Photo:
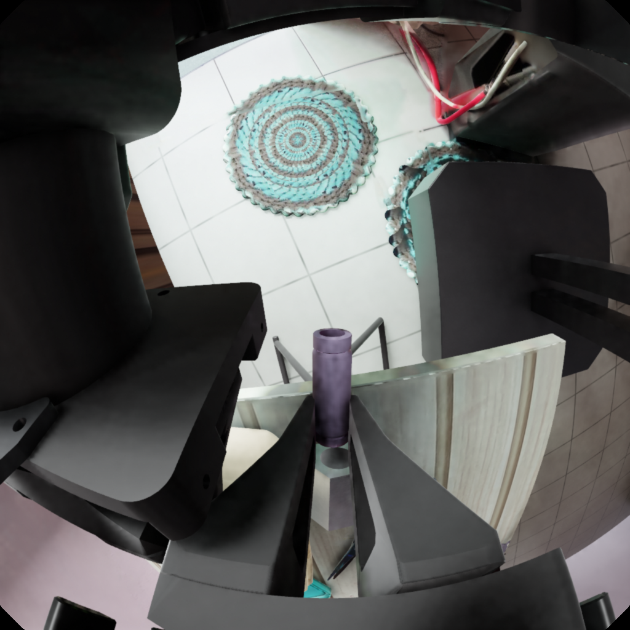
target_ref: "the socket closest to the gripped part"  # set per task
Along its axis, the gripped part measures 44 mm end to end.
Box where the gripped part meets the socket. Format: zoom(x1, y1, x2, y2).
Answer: zoom(170, 300, 420, 550)
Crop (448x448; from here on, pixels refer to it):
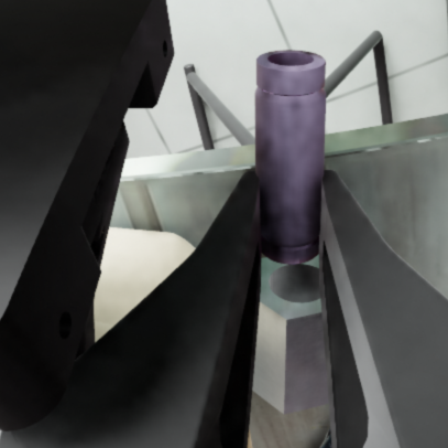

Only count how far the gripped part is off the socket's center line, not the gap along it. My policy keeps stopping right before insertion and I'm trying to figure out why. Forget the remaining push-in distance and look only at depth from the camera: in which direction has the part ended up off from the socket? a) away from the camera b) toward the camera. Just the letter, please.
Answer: b

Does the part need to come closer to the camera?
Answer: No.

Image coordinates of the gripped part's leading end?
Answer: [290, 247]

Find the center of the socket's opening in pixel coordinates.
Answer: [299, 282]

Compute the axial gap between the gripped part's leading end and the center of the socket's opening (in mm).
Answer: 15.3 mm

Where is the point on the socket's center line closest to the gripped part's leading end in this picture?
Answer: [301, 234]

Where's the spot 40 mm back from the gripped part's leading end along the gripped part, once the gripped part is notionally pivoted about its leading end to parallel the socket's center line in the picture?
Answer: [292, 79]

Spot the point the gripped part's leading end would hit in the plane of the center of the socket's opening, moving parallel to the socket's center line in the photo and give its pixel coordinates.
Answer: [289, 295]

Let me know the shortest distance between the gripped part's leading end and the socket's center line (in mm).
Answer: 5.6 mm
